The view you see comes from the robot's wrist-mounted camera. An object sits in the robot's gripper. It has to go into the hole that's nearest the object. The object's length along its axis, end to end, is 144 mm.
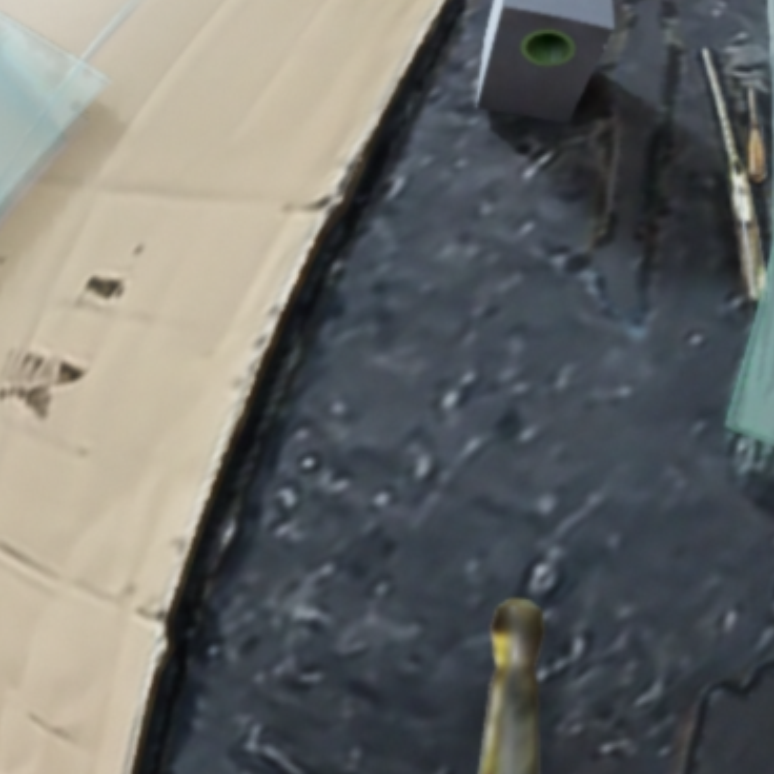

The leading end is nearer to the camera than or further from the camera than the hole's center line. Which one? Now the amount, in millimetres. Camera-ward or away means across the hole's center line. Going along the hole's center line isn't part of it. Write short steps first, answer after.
Leading end at (520, 599), hole at (547, 48)
Gap along the axis ≈ 145.5 mm
Pushed straight in, it lands at (546, 46)
Its miss has a component of 1.7 px nearer to the camera
Scale that way ≈ 2.44 px/mm
Offset = 1.7 / 2.44 = 0.7 mm
Answer: Nearer, 0.7 mm

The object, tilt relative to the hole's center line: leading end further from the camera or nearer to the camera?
Further

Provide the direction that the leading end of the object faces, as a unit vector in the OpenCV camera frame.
[0.07, -0.95, 0.30]

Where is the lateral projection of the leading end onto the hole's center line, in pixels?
(522, 599)

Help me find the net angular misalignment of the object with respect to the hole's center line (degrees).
10 degrees
